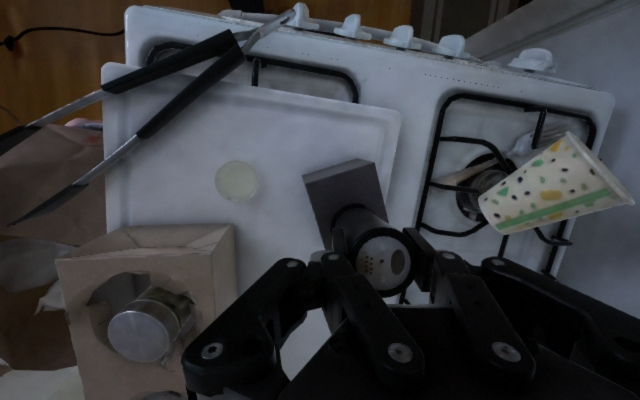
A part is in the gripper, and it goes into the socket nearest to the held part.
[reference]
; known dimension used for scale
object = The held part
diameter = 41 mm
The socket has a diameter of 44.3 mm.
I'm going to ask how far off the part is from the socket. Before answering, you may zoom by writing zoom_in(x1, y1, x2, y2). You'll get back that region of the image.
zoom_in(270, 160, 440, 330)
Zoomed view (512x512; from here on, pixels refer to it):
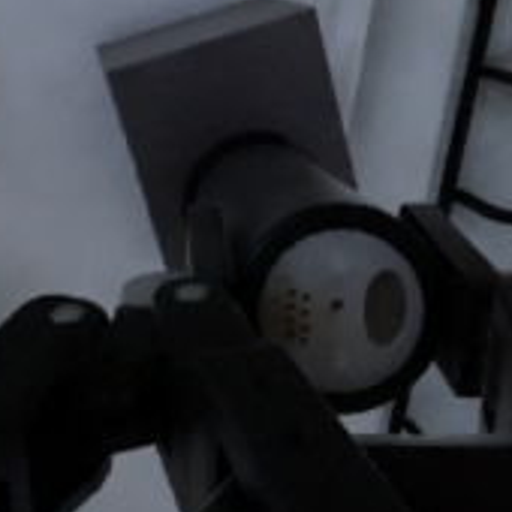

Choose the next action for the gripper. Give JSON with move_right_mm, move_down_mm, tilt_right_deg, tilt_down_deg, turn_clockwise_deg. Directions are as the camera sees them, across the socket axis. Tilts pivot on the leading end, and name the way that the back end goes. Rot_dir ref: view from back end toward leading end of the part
{"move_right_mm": -1.1, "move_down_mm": -1.8, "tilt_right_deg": 7, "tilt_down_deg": 9, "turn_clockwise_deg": 0}

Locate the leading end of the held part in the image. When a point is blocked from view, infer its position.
(263, 214)

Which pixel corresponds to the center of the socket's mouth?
(255, 203)

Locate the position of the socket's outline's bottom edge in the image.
(253, 272)

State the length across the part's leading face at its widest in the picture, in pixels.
141

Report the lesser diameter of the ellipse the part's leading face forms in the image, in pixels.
138

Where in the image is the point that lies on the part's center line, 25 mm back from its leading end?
(276, 232)

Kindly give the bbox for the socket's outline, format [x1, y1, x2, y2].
[182, 130, 327, 272]

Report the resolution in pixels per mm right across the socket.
3.3

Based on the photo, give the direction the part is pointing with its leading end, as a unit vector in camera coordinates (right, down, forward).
[0.01, -0.07, 1.00]

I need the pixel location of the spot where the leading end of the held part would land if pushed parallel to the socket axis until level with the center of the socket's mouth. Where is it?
(259, 208)

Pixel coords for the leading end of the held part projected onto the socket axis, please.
(259, 208)

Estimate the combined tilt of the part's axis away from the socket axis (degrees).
12
